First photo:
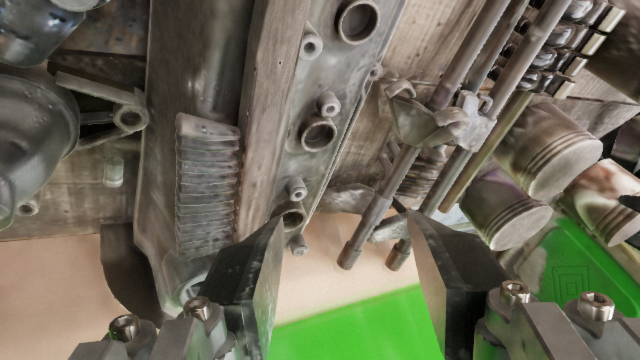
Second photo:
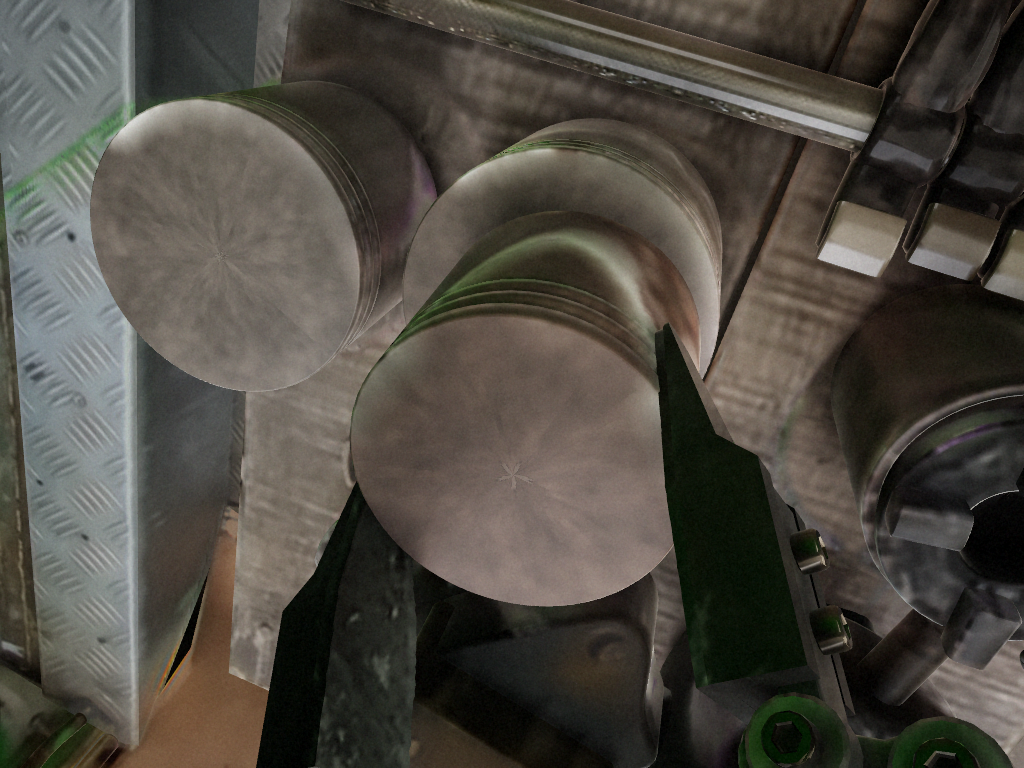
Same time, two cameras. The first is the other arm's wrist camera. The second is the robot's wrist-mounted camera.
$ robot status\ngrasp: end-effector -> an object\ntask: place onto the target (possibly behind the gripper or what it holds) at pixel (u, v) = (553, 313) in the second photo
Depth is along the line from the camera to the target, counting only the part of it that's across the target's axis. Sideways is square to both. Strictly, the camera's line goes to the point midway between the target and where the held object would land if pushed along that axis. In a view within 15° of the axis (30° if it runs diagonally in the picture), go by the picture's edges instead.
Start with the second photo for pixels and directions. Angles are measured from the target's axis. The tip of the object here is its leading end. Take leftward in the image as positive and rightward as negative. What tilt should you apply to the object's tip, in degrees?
-3°
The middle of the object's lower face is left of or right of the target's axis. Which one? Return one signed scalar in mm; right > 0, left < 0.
5.3
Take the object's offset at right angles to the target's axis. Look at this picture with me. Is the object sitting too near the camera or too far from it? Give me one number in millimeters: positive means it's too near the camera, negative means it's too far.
+4.8 mm
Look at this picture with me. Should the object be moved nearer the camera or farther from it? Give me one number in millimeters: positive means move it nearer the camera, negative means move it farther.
-4.8 mm
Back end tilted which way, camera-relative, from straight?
Away from the camera.
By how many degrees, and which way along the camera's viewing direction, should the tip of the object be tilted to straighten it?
4° away from the camera
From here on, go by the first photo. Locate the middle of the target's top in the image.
(565, 172)
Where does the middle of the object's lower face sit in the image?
(584, 182)
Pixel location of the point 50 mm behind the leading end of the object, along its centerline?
(635, 222)
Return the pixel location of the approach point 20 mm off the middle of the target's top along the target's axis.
(581, 186)
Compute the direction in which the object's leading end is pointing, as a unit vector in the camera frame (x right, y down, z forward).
[-0.42, -0.66, 0.62]
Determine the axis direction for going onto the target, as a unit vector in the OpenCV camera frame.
[-0.34, -0.69, 0.63]
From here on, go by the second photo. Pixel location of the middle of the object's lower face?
(566, 338)
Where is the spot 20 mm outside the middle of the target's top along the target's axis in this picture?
(535, 343)
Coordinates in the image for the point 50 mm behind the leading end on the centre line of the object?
(515, 468)
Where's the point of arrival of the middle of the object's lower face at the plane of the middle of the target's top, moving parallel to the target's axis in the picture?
(582, 308)
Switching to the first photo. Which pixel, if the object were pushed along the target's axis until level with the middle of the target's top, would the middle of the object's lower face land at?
(567, 167)
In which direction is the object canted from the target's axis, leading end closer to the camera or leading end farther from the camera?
closer
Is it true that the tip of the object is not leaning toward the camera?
No
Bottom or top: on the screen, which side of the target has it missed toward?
top
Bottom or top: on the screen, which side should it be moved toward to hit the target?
bottom
